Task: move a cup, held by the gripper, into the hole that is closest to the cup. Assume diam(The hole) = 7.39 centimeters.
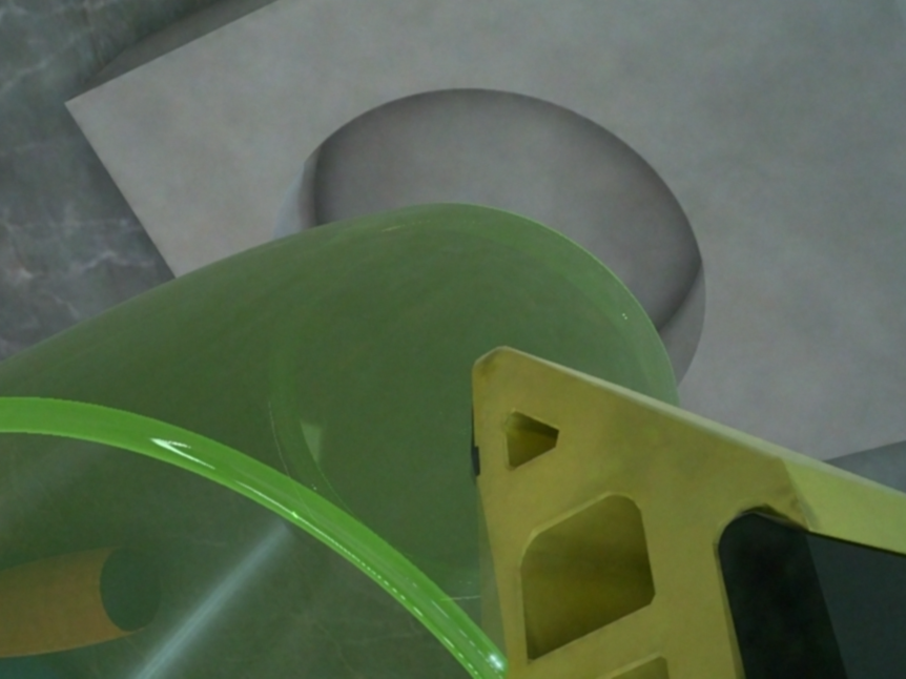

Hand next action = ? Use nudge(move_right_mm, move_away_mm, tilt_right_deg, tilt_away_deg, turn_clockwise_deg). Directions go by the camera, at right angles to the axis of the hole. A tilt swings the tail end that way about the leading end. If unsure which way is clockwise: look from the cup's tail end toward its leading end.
nudge(-3.2, 3.4, 10, 7, 0)
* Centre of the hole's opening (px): (480, 293)
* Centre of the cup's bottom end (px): (468, 403)
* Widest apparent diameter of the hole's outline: 440 px
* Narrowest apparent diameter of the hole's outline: 371 px
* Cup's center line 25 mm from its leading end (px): (407, 485)
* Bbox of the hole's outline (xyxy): [271, 89, 703, 467]
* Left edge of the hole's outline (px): (273, 230)
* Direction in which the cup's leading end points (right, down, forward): [0.36, -0.33, 0.87]
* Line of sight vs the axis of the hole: 32°
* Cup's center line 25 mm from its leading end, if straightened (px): (434, 517)
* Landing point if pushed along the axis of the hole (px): (503, 283)
